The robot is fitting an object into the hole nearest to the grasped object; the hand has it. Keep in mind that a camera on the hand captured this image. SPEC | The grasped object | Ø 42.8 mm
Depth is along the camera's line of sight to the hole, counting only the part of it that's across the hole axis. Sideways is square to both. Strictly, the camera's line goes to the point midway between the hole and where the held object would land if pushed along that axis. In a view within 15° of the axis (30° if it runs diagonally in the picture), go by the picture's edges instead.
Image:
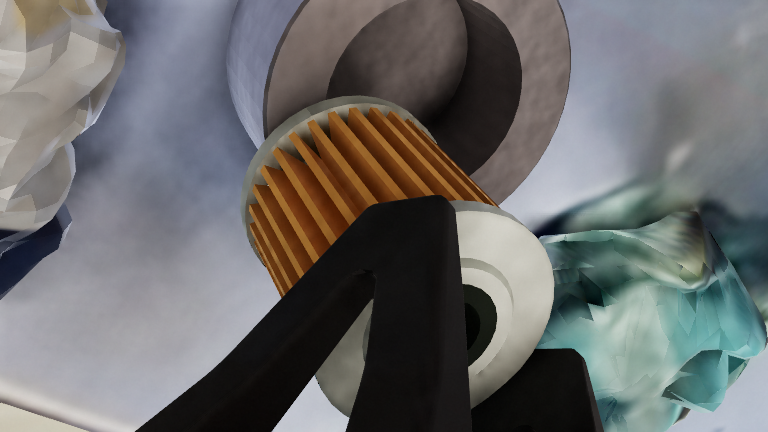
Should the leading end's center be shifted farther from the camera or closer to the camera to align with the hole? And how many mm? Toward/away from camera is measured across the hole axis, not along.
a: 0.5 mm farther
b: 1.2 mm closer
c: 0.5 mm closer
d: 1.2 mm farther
b
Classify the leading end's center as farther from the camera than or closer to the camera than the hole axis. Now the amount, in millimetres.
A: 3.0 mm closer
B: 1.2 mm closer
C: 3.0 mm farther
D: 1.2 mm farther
D
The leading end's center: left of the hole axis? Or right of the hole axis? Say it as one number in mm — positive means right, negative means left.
-25.5
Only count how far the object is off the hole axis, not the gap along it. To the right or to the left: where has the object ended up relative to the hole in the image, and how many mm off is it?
To the left, 25.5 mm
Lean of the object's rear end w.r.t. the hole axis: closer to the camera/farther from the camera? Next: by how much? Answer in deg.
Farther, 1°
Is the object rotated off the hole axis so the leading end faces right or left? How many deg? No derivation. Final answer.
Right, 1°
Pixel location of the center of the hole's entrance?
(427, 101)
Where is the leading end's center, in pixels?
(342, 193)
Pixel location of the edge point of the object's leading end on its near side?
(276, 128)
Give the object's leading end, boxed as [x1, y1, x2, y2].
[240, 96, 438, 281]
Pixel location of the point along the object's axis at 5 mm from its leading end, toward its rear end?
(351, 204)
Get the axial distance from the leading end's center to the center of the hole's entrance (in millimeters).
2.1 mm
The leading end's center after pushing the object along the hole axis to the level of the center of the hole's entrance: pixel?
(339, 188)
